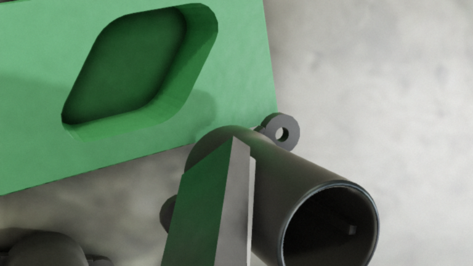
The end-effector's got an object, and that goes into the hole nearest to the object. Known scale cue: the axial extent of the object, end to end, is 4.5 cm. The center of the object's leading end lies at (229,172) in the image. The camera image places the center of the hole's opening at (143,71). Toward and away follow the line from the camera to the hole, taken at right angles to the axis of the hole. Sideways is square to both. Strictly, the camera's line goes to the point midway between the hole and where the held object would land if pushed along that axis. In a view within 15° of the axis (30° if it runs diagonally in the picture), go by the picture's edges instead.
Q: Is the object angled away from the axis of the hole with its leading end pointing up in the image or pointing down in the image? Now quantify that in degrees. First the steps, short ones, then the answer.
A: Leading end at (229,172)
30 mm back along its center line: (289,211)
If it were straight, that would be at (290,209)
The difference has a component of 2.0 px down in the image
At about 5.06 px/mm, that's 2.0 / 5.06 = 0.4 mm
Its rear end leans asin(0.4 / 30) = 1° that way, so its leading end points up in the image
So: up, 1°

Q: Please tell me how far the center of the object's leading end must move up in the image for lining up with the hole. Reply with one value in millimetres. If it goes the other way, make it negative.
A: 12.8

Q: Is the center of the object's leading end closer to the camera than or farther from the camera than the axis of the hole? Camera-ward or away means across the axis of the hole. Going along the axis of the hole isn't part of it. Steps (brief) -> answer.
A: Leading end at (229,172), hole at (143,71)
Gap along the axis ≈ 13.0 mm
Pushed straight in, it lands at (210,160)
Its miss has a component of 99.5 px farther from the camera
Scale that way ≈ 3.65 px/mm
Offset = 99.5 / 3.65 = 27.3 mm
So: farther

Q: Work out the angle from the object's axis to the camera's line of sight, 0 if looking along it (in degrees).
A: 28°

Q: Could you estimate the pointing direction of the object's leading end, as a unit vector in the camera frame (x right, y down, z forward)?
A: [-0.41, -0.20, 0.89]

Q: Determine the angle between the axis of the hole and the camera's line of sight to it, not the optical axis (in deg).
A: 15°

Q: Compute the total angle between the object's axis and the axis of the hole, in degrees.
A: 1°
